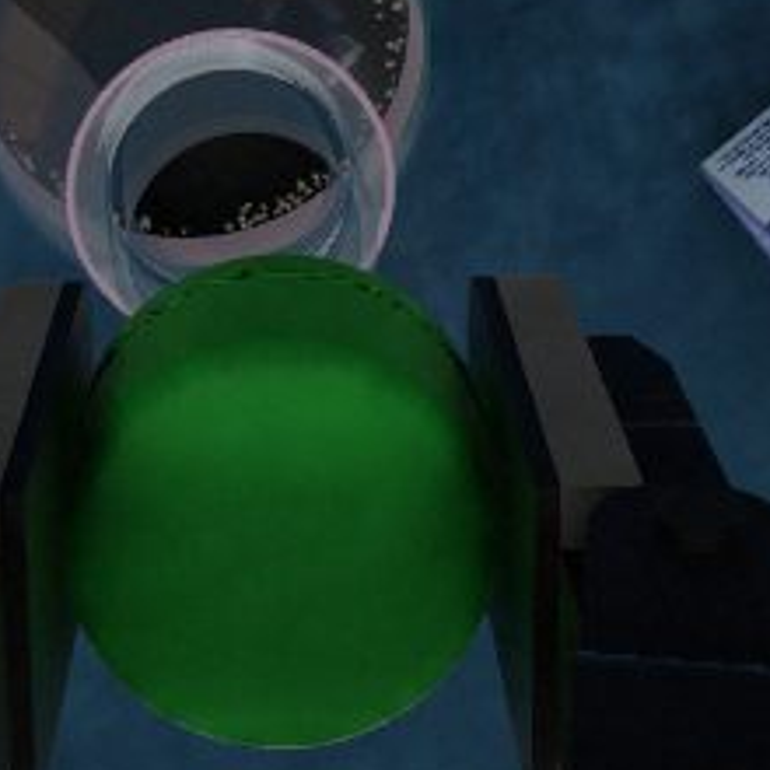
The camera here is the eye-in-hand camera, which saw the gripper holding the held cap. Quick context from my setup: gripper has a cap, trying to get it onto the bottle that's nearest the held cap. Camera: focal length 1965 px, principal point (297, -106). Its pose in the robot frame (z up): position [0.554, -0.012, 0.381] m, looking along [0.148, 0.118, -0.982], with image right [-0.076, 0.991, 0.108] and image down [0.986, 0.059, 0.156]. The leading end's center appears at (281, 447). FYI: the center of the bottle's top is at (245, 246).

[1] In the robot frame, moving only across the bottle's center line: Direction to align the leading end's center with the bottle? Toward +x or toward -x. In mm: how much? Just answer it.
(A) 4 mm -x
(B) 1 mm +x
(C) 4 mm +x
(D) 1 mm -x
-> A
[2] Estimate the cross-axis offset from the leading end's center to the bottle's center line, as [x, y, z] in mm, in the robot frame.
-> [-4.0, -0.3, 0.0]
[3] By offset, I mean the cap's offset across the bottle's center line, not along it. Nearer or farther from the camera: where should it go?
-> nearer
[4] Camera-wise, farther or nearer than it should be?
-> Farther
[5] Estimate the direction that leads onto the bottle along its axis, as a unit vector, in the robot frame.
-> [0.00, 0.00, -1.00]
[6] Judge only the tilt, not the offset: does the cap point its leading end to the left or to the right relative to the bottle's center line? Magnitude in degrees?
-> Right, 6°
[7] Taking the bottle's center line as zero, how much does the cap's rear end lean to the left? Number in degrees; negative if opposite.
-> 6
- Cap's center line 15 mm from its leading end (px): (281, 543)
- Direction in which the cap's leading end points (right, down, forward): [-0.01, -0.16, 0.99]
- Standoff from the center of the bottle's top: 34 mm
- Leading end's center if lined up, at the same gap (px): (282, 396)
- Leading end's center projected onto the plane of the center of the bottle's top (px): (244, 288)
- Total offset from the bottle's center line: 4 mm
